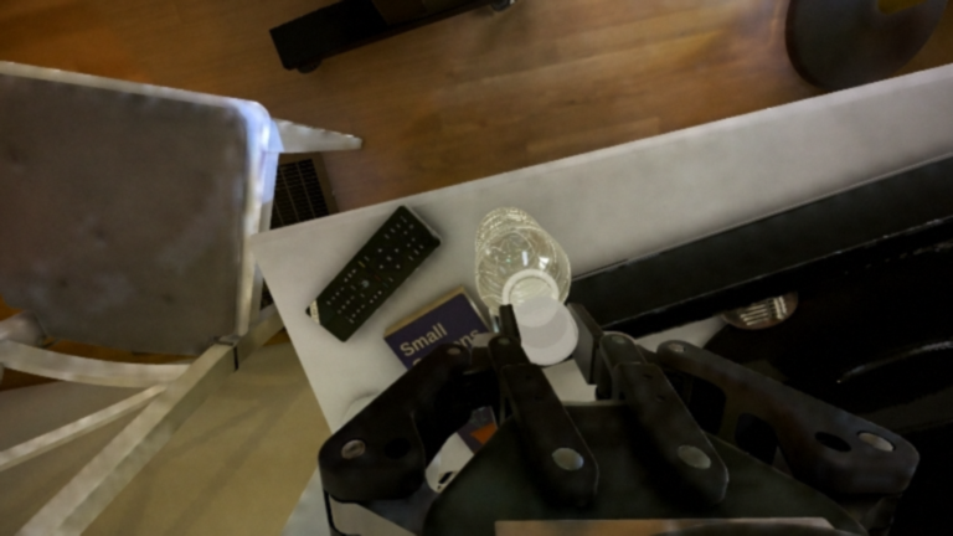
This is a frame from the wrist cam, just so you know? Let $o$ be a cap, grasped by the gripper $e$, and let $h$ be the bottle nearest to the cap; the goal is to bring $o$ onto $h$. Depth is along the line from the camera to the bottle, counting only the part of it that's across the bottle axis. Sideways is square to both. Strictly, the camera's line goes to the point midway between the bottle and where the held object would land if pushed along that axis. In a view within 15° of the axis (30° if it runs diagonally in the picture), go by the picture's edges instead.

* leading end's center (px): (540, 324)
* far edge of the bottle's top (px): (542, 325)
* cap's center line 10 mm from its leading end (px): (544, 334)
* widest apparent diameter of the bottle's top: 46 px
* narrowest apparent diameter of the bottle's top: 42 px
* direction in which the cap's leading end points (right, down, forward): [0.00, -0.28, 0.96]
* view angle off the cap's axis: 27.6°
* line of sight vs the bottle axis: 24.9°
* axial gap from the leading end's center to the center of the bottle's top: 0.0167 m
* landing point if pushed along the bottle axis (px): (535, 310)
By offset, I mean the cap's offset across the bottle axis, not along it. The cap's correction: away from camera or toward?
Toward the camera.
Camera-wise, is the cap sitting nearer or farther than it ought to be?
farther
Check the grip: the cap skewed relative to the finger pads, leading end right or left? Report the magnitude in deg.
0.3° right
